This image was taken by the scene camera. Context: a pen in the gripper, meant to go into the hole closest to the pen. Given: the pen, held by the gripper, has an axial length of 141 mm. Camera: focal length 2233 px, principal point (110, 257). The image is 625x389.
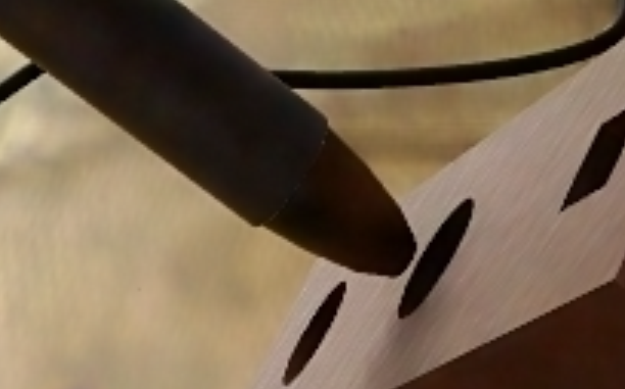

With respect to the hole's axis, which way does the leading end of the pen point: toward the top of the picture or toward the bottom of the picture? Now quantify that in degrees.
6° down

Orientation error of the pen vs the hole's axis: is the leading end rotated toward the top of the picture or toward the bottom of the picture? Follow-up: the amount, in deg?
6° down

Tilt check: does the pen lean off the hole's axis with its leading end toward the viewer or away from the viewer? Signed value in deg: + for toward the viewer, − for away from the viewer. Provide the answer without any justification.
-13

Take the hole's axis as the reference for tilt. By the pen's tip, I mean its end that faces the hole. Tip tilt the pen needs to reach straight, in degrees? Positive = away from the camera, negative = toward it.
-13°

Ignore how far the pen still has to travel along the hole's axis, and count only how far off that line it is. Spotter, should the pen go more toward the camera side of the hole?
Yes

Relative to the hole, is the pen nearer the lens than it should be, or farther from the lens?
Farther

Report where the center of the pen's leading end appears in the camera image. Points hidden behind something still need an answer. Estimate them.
(406, 262)

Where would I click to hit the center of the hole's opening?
(435, 258)

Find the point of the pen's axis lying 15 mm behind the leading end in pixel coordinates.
(262, 151)

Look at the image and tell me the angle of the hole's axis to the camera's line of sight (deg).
78

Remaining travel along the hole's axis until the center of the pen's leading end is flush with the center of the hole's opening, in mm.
1.1 mm

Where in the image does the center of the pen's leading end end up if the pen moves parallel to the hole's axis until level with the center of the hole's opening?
(418, 269)
